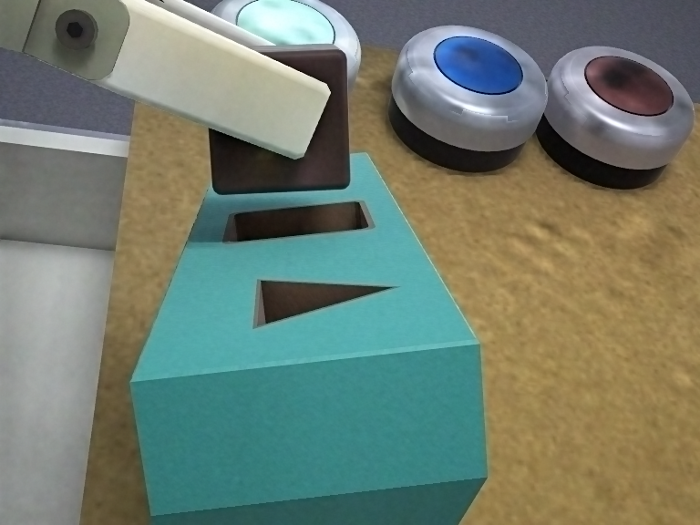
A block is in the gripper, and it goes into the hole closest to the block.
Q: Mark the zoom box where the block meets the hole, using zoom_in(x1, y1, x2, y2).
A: zoom_in(120, 0, 460, 340)
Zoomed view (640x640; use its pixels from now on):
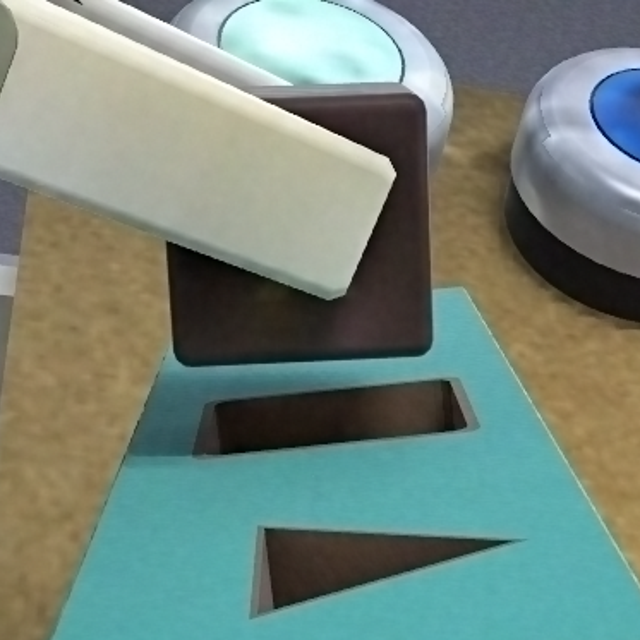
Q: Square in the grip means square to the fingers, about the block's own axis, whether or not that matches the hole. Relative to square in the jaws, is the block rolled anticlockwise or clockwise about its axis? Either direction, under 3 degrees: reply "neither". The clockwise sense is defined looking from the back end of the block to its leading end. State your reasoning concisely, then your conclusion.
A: Across its leading end, its midline runs from (180, 347) to (423, 336)
Square in the fingers, that would run from (181, 345) to (424, 338)
So it's rolled about 5° anticlockwise
Final answer: Anticlockwise
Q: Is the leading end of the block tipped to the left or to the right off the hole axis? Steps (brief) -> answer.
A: Leading end at (302, 341)
30 mm back along its center line: (291, 105)
If it were straight, that would be at (277, 106)
The difference has a component of 14.2 px to the right
At about 8.0 px/mm, that's 14.2 / 8.0 = 1.8 mm
Its back end leans asin(1.8 / 30) = 3° that way, so its leading end points to the left
Final answer: Left
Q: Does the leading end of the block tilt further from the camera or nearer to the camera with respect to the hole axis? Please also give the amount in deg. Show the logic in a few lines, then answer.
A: If it were straight, the block would be seen about 80° from end-on
It's seen about 79° from end-on
Its back end leans 80 - 79 = 1° nearer to the camera, so its leading end points further from the camera
Final answer: 1 degree further
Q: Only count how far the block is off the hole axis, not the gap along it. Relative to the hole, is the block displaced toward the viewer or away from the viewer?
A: Toward the viewer
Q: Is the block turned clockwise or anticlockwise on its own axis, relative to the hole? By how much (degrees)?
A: 1 degree anticlockwise
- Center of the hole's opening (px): (334, 415)
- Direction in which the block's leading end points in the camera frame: [0.03, 0.96, 0.27]
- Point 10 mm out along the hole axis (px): (326, 342)
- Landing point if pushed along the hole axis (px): (312, 428)
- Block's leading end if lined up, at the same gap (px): (325, 330)
